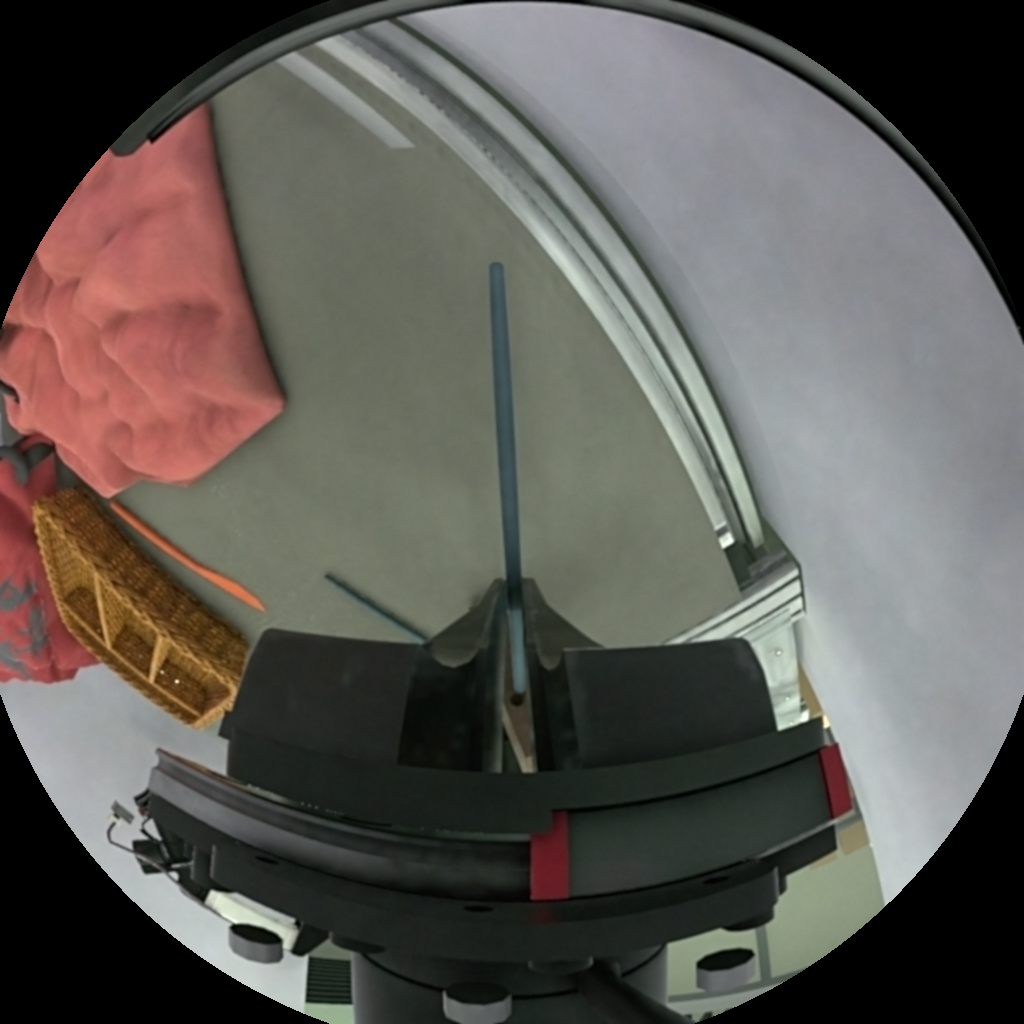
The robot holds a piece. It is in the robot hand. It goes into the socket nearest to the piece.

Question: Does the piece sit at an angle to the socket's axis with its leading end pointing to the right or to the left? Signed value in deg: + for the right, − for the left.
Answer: 0.1

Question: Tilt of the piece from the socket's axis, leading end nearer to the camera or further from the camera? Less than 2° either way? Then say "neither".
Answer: neither

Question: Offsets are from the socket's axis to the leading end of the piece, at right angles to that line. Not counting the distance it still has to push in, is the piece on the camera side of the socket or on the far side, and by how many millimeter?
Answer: On the far side, 6.1 mm.
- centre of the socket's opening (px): [517, 700]
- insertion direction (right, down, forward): [0.04, 0.82, 0.57]
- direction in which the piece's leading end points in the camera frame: [0.04, 0.82, 0.58]
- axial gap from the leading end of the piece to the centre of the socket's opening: 2.9 mm
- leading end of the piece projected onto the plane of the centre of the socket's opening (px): [520, 690]
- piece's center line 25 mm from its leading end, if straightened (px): [519, 665]
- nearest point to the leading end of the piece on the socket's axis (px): [516, 697]
